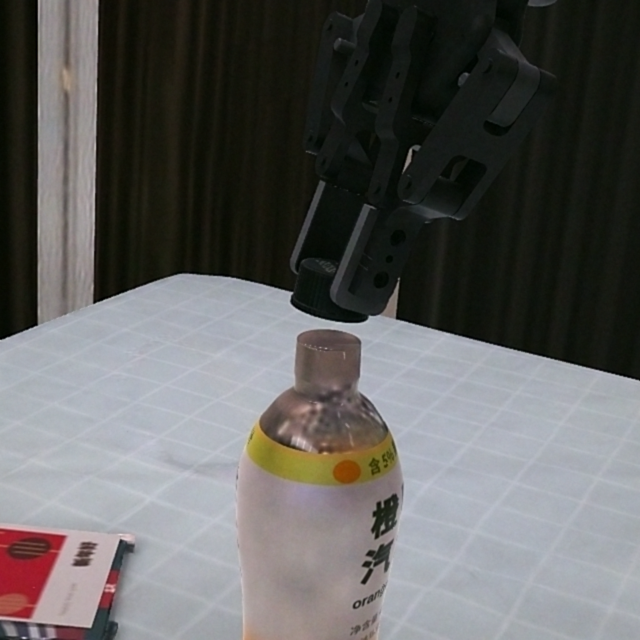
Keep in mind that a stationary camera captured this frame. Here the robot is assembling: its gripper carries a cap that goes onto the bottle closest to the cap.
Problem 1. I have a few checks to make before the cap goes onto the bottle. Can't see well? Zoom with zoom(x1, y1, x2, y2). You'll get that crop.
zoom(250, 270, 360, 380)
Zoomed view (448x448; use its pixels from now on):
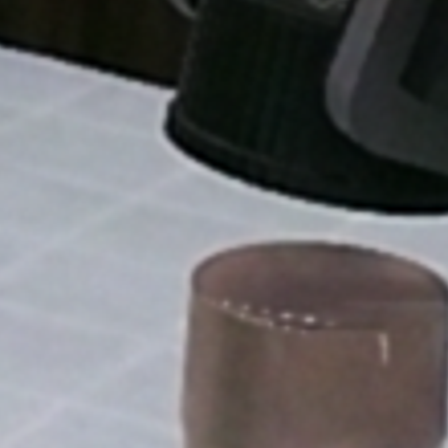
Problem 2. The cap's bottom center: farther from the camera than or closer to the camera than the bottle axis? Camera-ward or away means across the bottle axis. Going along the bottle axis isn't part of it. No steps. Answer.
Farther
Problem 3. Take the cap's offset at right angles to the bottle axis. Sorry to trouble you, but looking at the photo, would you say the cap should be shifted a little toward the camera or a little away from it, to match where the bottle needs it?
toward
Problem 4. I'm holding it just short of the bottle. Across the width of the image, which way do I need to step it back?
To the right.
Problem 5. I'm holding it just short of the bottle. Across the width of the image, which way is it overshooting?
To the left.
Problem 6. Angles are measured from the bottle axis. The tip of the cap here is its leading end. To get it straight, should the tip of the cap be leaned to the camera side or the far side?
Lean it 5° to the far side.
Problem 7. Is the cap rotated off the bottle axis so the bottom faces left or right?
Left
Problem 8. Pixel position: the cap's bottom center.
(322, 163)
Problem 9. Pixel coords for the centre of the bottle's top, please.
(322, 287)
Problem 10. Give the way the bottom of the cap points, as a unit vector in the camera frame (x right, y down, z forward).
[-0.21, 0.94, 0.26]
